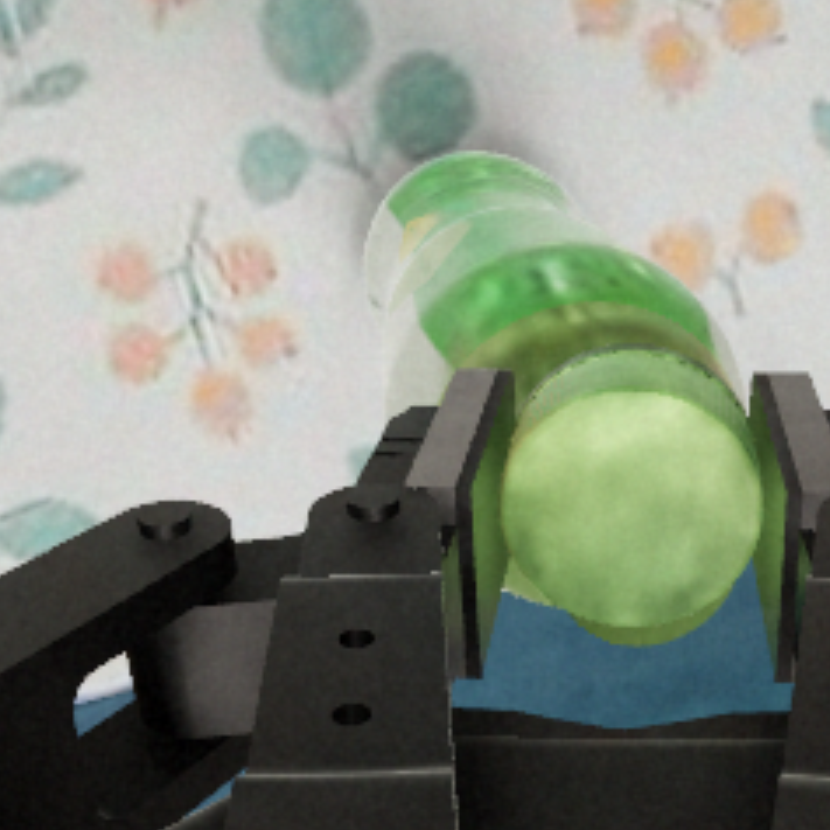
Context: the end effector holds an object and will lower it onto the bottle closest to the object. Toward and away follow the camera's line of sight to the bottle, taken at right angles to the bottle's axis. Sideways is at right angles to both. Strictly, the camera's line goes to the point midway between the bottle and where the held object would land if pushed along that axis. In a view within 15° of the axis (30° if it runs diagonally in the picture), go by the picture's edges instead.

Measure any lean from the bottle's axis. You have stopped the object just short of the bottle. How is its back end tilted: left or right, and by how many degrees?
Left, 12.6°
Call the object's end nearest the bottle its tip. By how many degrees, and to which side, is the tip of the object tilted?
12.6° to the right
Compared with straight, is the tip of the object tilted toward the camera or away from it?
The tip is tilted 7.0° away from the camera.
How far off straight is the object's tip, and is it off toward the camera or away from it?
7.0°, away from the camera
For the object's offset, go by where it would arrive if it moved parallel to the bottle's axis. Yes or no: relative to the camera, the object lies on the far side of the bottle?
No
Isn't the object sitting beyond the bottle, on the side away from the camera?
No
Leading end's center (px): (633, 460)
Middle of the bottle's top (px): (649, 563)
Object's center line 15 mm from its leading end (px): (630, 508)
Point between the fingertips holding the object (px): (632, 465)
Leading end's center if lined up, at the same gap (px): (657, 577)
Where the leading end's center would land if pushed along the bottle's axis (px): (625, 448)
